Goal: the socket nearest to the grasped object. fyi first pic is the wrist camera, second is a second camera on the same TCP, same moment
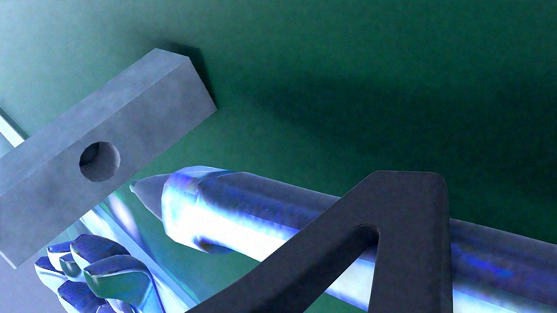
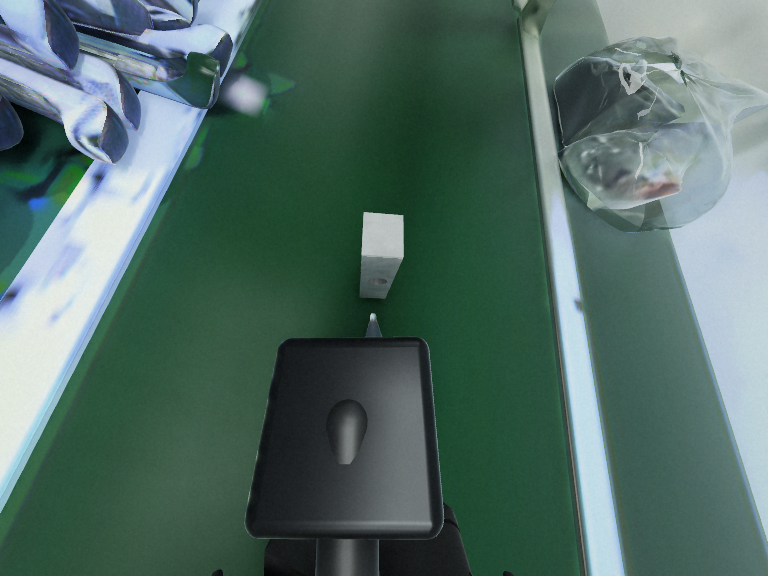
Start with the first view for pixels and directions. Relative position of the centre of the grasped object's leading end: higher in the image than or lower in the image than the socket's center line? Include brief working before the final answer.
Leading end at (133, 185), socket at (100, 161)
Gap along the axis ≈ 23.7 mm
Pushed straight in, it lands at (105, 165)
Its miss has a component of 4.3 px toward the bottom of the picture
Scale that way ≈ 2.76 px/mm
Offset = 4.3 / 2.76 = 1.6 mm
So: lower
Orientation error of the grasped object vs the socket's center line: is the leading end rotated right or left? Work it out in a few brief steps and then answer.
Leading end at (133, 185)
50 mm back along its center line: (229, 215)
If it were straight, that would be at (214, 242)
The difference has a component of 18.0 px right
At about 3.54 px/mm, that's 18.0 / 3.54 = 5.1 mm
Its tail end leans asin(5.1 / 50) = 6° that way, so its leading end points left
So: left
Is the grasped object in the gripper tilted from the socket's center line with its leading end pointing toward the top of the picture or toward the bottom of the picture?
down
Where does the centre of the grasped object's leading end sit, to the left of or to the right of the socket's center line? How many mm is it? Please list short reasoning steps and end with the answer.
Leading end at (133, 185), socket at (100, 161)
Gap along the axis ≈ 23.7 mm
Pushed straight in, it lands at (105, 165)
Its miss has a component of 4.8 px right
Scale that way ≈ 2.88 px/mm
Offset = 4.8 / 2.88 = 1.7 mm
So: right, 1.7 mm
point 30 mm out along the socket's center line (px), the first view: (136, 187)
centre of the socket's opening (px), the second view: (377, 281)
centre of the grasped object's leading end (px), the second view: (373, 313)
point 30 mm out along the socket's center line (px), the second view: (376, 322)
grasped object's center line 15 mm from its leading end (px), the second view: (373, 335)
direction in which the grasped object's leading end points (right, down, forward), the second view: [-0.02, -0.99, 0.15]
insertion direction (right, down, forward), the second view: [0.02, -0.95, 0.30]
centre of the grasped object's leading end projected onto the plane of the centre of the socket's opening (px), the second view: (374, 281)
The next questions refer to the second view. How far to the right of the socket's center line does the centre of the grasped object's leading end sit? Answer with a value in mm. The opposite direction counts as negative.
-2.2
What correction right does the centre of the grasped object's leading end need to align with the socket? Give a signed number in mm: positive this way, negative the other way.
2.2
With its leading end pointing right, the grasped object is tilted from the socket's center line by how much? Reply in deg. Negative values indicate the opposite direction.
-3
